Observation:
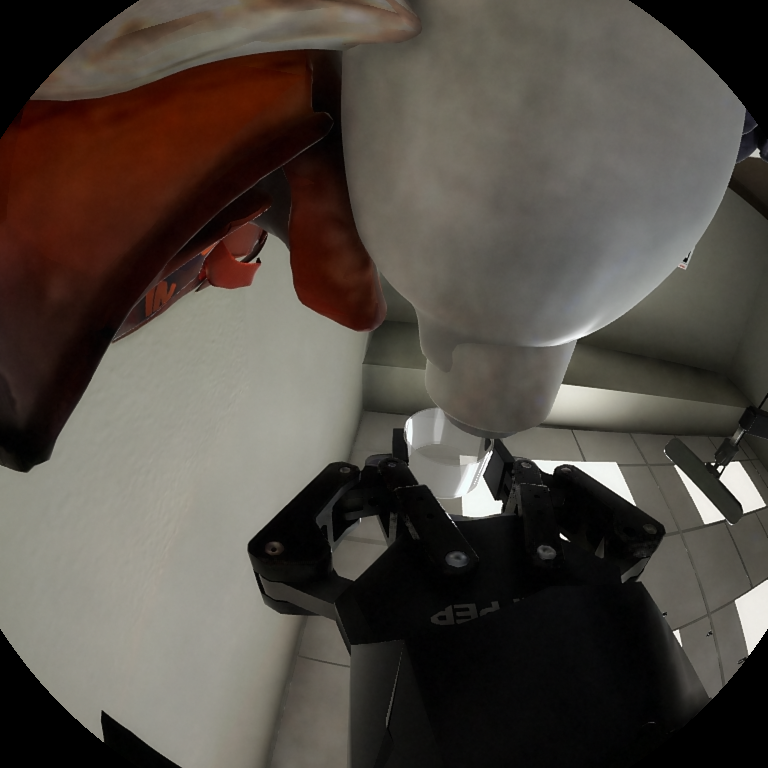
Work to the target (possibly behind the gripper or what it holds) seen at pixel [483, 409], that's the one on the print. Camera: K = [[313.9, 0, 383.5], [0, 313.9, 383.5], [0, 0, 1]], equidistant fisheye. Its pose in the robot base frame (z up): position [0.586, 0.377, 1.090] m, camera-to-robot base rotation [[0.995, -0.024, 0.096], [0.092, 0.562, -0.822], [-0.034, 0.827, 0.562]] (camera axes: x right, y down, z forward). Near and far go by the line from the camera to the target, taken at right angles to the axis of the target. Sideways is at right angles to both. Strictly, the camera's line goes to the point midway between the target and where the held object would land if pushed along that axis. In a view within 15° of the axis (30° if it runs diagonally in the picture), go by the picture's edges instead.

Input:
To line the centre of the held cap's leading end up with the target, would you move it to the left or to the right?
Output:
Right
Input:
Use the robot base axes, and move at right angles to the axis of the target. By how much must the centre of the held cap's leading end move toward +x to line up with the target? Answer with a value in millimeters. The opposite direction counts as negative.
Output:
+12.6
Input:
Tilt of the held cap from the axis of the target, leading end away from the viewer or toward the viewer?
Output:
Away
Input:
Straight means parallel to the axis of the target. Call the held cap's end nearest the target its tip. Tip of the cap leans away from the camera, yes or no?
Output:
Yes
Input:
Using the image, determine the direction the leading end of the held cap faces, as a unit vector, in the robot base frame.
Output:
[0.01, -0.06, -1.00]
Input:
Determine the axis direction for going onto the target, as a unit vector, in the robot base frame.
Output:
[0.00, 0.00, -1.00]
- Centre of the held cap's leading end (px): (449, 433)
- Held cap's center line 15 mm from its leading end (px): (445, 455)
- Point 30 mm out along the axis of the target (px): (470, 453)
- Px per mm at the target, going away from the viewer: 1.3
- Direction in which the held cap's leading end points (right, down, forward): [0.03, -0.86, -0.51]
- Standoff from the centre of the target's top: 18.3 mm
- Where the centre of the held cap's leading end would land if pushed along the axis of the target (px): (455, 404)
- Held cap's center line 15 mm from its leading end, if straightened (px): (444, 454)
